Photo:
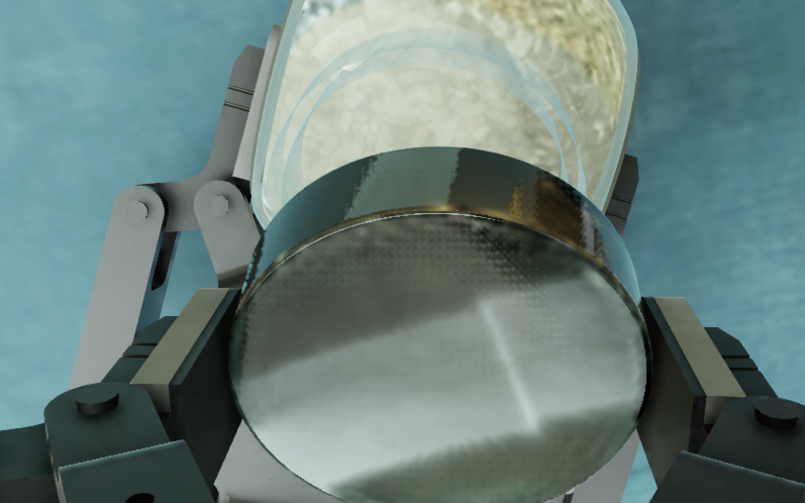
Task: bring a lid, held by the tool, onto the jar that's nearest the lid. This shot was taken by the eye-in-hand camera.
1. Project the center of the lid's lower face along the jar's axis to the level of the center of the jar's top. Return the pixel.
(446, 252)
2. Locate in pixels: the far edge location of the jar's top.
(410, 346)
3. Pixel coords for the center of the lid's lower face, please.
(441, 313)
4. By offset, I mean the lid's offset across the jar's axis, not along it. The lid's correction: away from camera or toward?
Toward the camera.
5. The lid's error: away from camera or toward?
Away from the camera.
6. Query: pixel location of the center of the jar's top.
(424, 207)
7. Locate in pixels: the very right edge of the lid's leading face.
(633, 330)
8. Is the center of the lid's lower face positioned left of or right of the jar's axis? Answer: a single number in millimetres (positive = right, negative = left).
5
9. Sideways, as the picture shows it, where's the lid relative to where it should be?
Too far right
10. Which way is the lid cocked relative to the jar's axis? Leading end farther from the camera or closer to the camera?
Closer
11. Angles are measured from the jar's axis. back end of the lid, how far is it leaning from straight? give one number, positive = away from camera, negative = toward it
+11°
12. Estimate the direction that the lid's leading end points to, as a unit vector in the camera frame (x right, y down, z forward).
[0.03, -0.58, 0.81]
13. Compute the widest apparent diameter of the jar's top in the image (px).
322 px
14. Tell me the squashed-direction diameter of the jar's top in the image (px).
295 px
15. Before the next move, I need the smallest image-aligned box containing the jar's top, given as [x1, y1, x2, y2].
[265, 48, 587, 346]
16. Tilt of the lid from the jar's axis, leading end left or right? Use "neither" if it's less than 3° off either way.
neither
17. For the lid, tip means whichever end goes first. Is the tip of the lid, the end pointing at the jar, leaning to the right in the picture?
No
